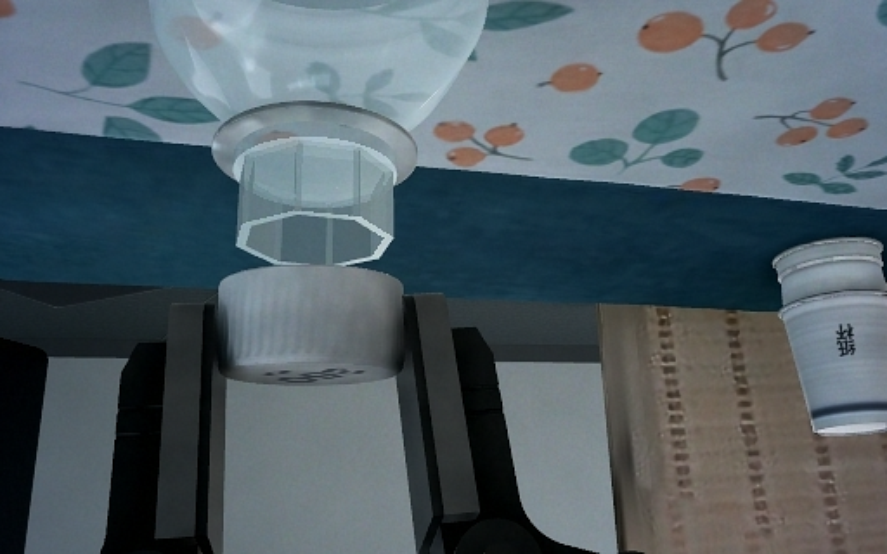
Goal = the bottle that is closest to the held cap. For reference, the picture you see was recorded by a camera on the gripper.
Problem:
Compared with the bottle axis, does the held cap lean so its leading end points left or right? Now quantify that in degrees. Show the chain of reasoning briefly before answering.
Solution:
Leading end at [312, 287]
10 mm back along its center line: [311, 347]
If it were straight, that would be at [311, 346]
The difference has a component of 0.8 px right
At about 6.32 px/mm, that's 0.8 / 6.32 = 0.1 mm
Its rear end leans asin(0.1 / 10) = 1° that way, so its leading end points left
Answer: left, 1°

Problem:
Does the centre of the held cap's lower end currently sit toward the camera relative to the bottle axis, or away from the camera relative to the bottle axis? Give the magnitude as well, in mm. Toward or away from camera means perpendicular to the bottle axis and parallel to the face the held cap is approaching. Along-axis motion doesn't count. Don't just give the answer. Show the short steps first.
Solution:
Leading end at [312, 287], bottle at [314, 241]
Gap along the axis ≈ 4.0 mm
Pushed straight on, it lands at [313, 264]
Its miss has a component of 22.3 px away from the camera
Scale that way ≈ 2.21 px/mm
Offset = 22.3 / 2.21 = 10.1 mm
Answer: away, 10.1 mm

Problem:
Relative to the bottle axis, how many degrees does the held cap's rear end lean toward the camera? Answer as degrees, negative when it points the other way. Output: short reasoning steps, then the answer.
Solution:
Leading end at [312, 287]
10 mm back along its center line: [311, 347]
If it were straight, that would be at [311, 346]
The difference has a component of 1.3 px away from the camera
At about 1.56 px/mm, that's 1.3 / 1.56 = 0.8 mm
Its rear end leans asin(0.8 / 10) = 5° that way, so its leading end points toward the camera
Answer: -5
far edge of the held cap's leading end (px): [312, 306]
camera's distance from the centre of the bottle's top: 13.4 cm
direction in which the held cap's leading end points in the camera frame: [-0.03, -0.97, 0.24]
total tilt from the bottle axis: 5°
